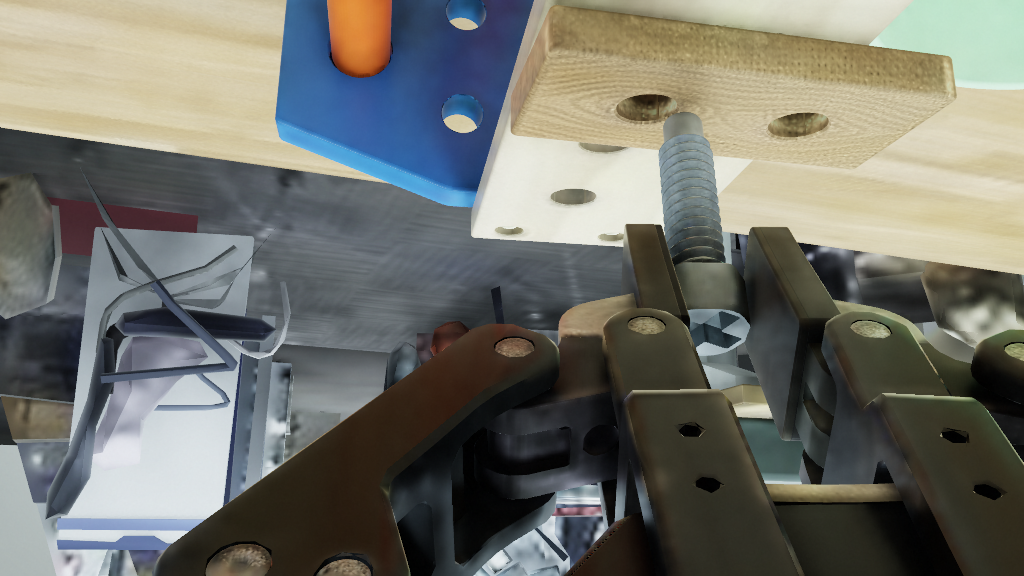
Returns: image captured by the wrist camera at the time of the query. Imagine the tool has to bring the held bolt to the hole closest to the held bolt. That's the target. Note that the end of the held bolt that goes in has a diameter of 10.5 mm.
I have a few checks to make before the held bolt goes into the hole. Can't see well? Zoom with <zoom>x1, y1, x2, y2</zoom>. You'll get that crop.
<zoom>520, 20, 820, 320</zoom>
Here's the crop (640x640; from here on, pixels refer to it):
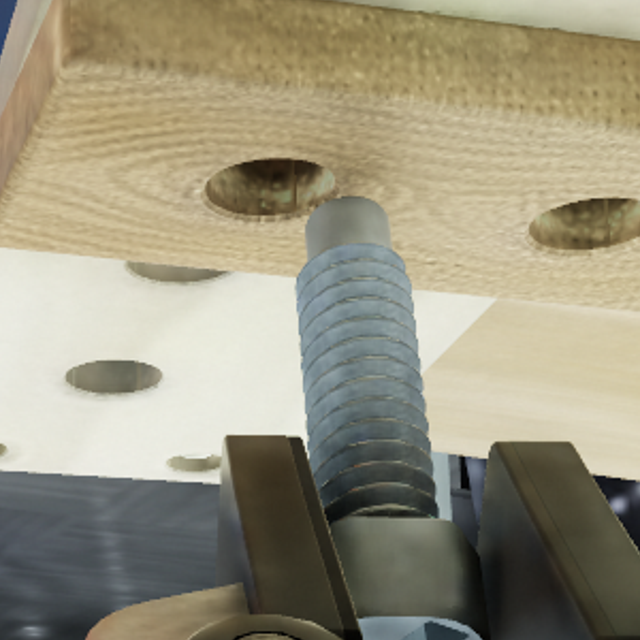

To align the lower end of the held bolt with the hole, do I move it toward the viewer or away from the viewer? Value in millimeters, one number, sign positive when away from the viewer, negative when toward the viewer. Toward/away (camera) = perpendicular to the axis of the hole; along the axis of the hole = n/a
0.6

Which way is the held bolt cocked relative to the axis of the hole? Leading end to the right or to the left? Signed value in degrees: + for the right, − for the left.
-2

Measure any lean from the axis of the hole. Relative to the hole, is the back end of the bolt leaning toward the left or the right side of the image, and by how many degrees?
Toward the right side, 2 degrees

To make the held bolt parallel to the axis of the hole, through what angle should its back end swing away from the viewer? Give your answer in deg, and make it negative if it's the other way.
18

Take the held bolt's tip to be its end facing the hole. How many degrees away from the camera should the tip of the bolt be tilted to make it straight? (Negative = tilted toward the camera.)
-18°

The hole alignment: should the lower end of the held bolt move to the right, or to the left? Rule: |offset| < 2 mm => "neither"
Left

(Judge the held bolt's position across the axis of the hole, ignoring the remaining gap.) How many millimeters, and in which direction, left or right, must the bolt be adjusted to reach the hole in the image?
7.5 mm, left
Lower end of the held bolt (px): [346, 222]
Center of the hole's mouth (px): [270, 191]
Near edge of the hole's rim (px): [267, 160]
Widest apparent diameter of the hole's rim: 131 px
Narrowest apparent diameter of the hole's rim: 59 px
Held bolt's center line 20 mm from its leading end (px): [361, 376]
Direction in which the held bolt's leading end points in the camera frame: [0.03, -0.83, 0.55]
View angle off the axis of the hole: 63 degrees
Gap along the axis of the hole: 4.4 mm
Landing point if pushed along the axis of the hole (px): [344, 183]
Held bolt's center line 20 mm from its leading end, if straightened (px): [353, 408]
